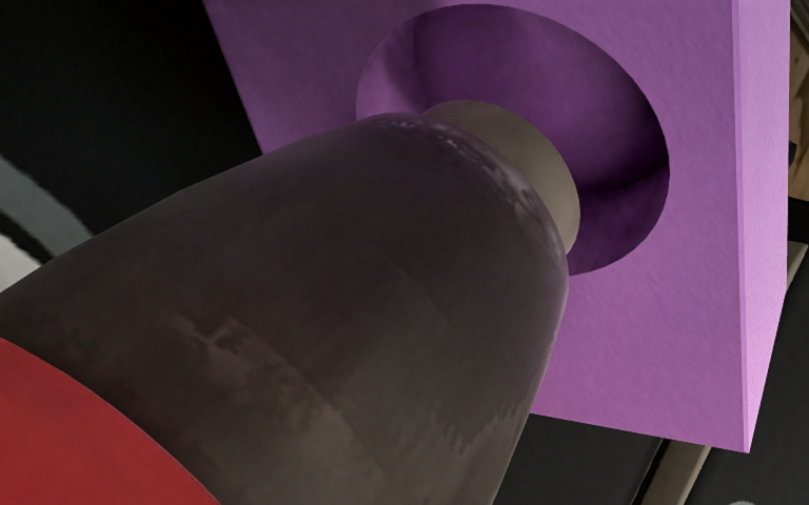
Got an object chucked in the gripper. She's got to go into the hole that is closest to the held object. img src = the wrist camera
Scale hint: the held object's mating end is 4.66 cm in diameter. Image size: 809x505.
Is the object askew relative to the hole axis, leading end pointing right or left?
Right

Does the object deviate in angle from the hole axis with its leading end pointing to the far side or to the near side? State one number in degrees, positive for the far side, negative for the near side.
1

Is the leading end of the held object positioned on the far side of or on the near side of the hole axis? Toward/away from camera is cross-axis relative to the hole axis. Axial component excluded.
Far side

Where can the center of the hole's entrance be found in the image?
(503, 153)

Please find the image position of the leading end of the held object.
(490, 188)

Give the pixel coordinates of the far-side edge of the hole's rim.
(448, 248)

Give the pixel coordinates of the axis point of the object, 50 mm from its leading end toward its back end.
(297, 384)

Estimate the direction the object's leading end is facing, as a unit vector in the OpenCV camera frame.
[0.54, -0.54, 0.65]

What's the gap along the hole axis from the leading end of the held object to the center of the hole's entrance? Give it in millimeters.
5.1 mm

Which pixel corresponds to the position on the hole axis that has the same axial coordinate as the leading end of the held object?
(492, 172)

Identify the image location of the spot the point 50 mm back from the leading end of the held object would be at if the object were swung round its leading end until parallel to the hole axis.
(350, 427)

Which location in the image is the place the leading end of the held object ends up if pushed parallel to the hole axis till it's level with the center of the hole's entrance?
(501, 169)

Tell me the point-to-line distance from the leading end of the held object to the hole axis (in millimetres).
3.3 mm
